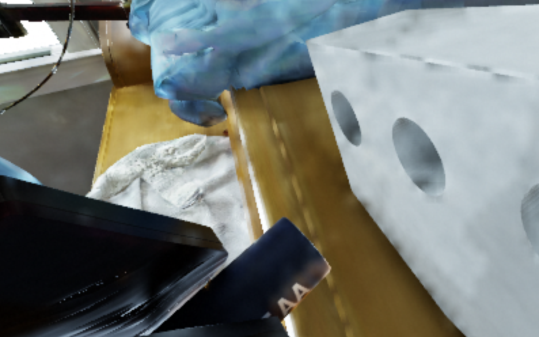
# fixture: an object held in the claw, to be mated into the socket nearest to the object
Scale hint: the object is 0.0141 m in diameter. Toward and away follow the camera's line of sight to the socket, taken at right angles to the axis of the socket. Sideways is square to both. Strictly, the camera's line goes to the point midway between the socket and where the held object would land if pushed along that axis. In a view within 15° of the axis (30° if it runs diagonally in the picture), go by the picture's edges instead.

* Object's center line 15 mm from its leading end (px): (242, 305)

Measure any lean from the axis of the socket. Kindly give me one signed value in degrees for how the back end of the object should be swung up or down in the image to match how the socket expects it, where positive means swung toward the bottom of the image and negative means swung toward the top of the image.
-15°

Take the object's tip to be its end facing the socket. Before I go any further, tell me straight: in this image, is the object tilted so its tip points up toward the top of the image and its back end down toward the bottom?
Yes
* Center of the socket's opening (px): (416, 157)
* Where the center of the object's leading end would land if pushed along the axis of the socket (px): (422, 175)
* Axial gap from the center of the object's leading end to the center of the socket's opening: 29.0 mm

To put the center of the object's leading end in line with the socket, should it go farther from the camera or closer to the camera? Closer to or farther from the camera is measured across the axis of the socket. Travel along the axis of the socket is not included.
Closer

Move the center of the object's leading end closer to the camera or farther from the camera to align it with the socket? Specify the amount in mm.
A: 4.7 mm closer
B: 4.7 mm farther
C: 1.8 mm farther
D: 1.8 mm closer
D
